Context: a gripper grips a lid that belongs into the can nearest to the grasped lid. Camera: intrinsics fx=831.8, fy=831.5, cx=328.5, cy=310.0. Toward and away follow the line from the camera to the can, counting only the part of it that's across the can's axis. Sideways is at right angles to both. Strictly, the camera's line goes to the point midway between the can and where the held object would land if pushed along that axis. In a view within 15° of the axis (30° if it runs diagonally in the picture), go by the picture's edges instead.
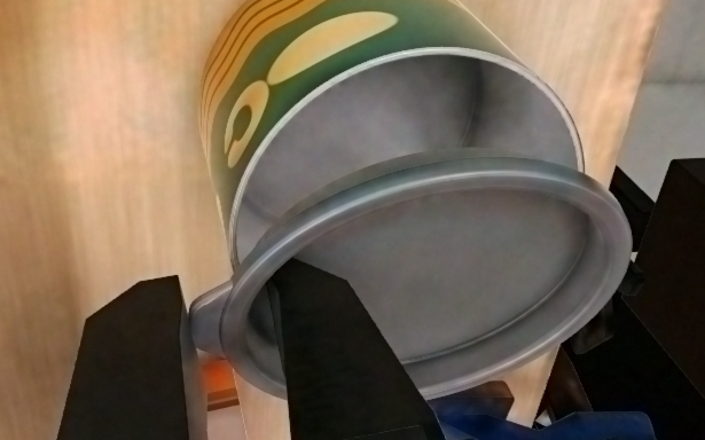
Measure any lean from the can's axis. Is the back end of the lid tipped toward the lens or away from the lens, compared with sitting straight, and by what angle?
Away from the lens, 16°
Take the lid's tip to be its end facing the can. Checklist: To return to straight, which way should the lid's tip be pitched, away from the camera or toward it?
The tip should be pitched 16° away from the camera.
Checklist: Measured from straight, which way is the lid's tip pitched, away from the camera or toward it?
The tip is pitched 16° toward the camera.
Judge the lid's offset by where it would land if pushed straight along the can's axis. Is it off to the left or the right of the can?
left
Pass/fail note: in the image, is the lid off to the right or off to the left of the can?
Off to the left
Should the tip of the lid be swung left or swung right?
It should be swung left.
